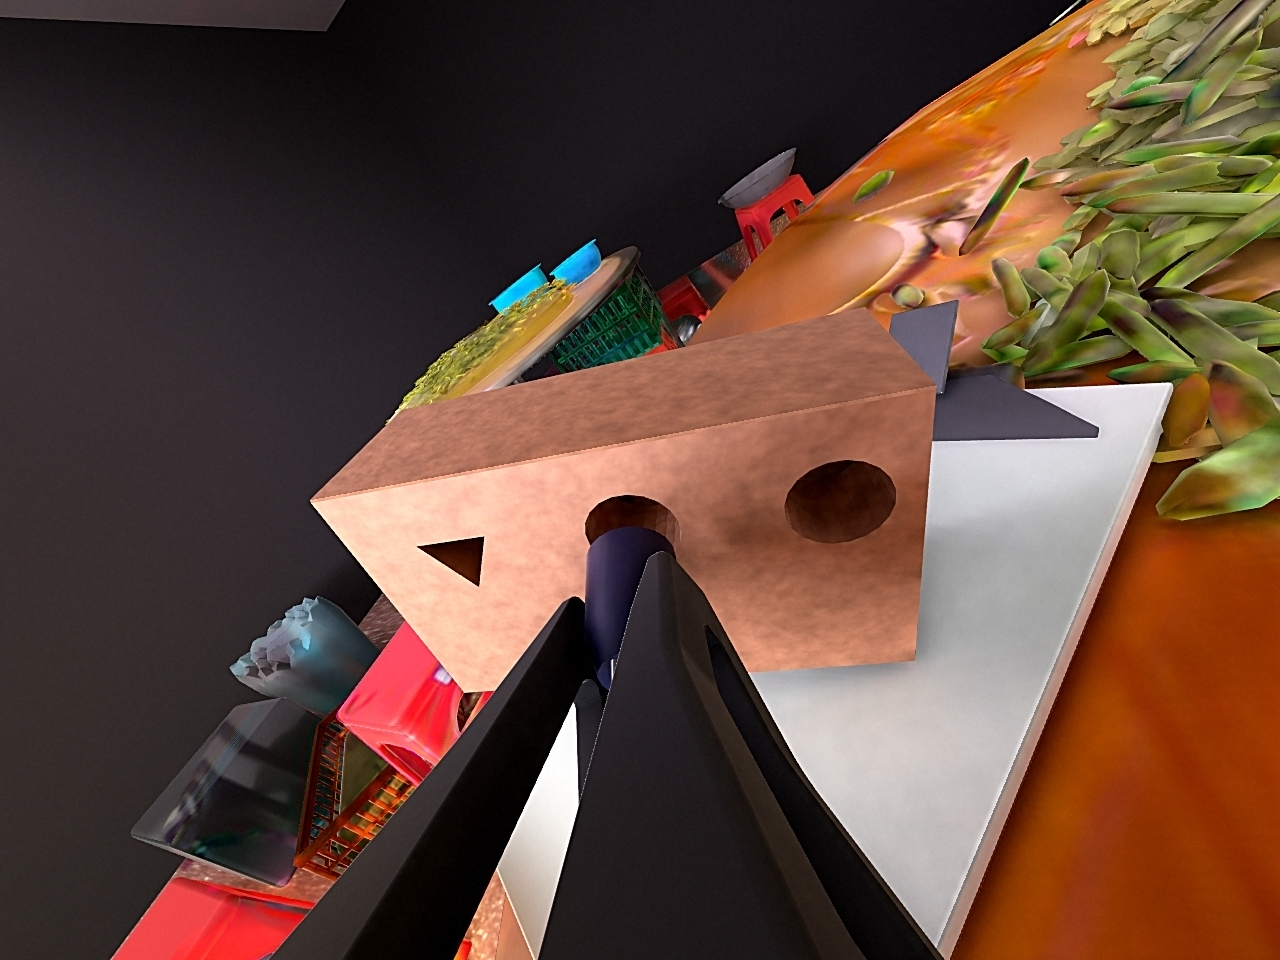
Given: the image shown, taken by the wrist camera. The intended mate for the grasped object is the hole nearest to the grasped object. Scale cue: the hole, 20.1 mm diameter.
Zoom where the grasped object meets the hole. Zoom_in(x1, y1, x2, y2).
zoom_in(540, 420, 730, 610)
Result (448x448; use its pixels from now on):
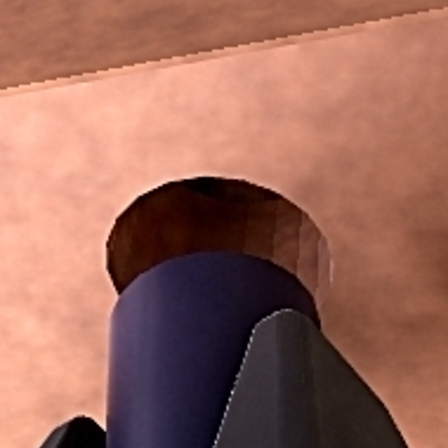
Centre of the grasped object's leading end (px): (214, 330)
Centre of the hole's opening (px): (218, 267)
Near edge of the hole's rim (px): (231, 177)
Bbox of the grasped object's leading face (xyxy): [109, 251, 318, 401]
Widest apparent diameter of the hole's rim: 227 px
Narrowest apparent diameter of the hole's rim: 168 px
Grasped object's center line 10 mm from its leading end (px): (219, 420)
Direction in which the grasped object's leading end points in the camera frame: [-0.06, -0.59, 0.81]
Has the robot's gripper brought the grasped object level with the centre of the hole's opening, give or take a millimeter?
No
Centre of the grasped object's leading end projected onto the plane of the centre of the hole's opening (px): (220, 292)
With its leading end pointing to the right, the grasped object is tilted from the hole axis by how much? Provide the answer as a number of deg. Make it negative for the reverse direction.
-8
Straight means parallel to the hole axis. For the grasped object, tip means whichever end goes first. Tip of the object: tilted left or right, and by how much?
Left by 8°
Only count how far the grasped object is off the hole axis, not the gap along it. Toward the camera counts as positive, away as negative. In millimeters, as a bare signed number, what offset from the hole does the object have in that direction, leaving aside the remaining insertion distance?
-3.1
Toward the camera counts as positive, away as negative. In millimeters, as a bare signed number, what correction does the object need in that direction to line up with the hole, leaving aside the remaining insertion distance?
3.1
